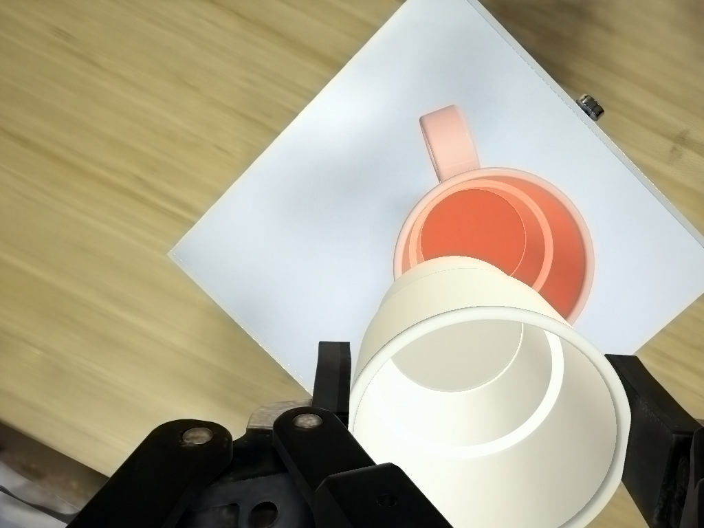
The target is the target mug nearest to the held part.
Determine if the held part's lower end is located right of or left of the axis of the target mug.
Left

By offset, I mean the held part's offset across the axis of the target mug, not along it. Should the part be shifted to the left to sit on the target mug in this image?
No

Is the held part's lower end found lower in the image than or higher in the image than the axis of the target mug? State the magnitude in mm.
Lower, 17 mm

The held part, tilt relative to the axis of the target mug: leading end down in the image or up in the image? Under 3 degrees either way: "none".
Up

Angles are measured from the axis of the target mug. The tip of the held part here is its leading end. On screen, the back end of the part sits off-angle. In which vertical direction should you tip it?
Up
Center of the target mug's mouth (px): (493, 268)
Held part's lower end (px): (451, 327)
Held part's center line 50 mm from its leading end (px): (474, 407)
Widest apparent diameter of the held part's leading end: 153 px
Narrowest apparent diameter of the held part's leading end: 140 px
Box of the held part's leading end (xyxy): [375, 254, 528, 395]
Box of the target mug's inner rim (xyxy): [401, 176, 586, 355]
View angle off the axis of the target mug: 12 degrees
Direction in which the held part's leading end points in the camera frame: [0.03, -0.29, 0.96]
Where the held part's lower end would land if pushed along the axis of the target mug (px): (449, 321)
